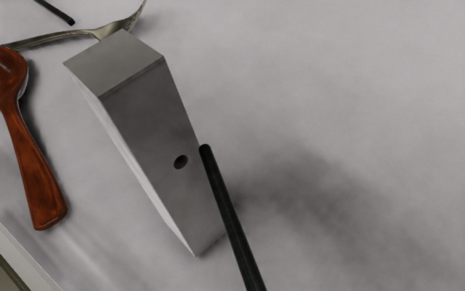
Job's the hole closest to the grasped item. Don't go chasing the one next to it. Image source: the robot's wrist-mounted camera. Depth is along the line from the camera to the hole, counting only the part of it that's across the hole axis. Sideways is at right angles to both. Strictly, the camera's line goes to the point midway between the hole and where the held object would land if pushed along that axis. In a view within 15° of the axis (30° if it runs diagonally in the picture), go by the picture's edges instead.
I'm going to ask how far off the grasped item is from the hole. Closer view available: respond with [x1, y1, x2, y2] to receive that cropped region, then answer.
[160, 100, 290, 230]
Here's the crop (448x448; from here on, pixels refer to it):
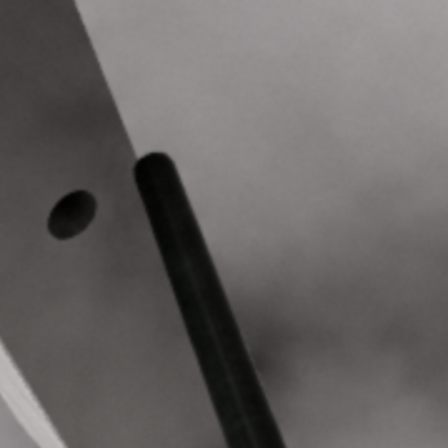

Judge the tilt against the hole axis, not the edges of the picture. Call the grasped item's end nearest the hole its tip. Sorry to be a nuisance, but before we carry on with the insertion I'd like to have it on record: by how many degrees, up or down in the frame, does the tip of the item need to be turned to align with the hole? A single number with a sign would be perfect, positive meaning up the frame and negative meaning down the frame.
-21°

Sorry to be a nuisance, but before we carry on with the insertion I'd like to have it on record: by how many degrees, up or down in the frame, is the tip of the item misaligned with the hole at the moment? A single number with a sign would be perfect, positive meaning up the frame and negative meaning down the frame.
+21°

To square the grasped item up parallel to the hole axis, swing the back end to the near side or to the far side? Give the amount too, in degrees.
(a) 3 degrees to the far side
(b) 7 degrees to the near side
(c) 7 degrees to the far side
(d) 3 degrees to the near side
c

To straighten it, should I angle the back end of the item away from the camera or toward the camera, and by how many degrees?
Away from the camera, 7 degrees

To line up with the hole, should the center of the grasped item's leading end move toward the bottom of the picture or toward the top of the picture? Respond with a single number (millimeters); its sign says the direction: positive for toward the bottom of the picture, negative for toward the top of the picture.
8.4

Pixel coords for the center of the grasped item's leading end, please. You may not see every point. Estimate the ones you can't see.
[151, 162]

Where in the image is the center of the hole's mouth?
[72, 215]

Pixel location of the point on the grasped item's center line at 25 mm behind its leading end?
[231, 377]

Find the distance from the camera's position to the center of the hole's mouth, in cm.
12.4 cm

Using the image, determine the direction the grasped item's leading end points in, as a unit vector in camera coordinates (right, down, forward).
[-0.30, -0.67, 0.68]

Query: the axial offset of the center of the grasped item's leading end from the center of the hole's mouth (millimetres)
4.1 mm

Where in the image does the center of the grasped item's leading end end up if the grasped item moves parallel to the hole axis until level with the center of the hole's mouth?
[125, 140]

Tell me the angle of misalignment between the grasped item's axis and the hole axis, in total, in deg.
22 degrees
